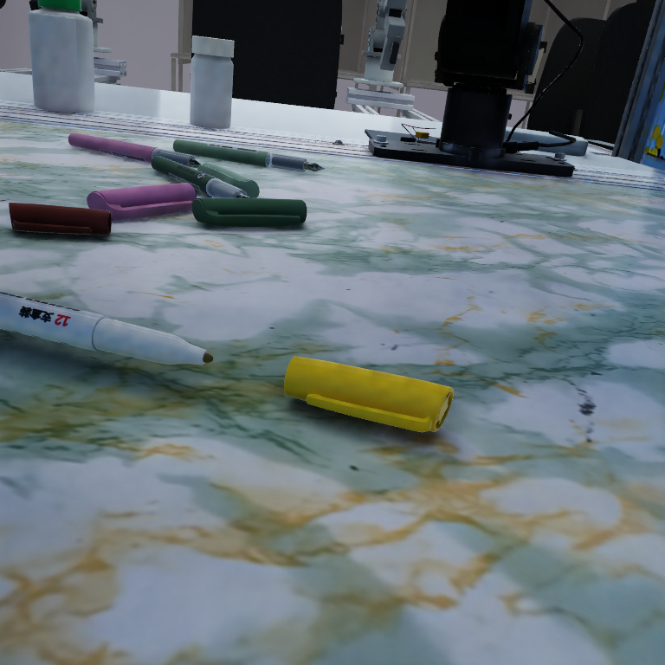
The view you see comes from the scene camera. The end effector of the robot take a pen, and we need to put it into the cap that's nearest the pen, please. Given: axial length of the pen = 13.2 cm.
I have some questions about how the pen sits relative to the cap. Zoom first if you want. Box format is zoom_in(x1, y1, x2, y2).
zoom_in(110, 260, 350, 500)
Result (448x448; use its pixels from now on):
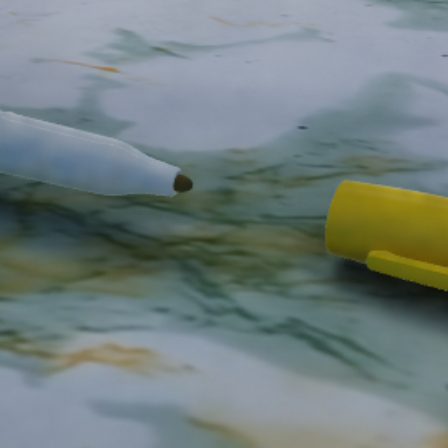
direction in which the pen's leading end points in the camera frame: [0.96, 0.20, -0.21]
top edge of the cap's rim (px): x=344, y=183
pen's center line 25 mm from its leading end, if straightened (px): x=32, y=150
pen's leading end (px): x=192, y=186
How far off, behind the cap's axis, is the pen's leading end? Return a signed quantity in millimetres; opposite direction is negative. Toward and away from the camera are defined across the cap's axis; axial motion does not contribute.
-5.8
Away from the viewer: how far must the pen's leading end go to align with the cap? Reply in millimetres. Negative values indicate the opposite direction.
5.8
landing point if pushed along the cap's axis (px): x=325, y=216
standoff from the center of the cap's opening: 19.7 mm
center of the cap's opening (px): x=337, y=216
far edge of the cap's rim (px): x=345, y=218
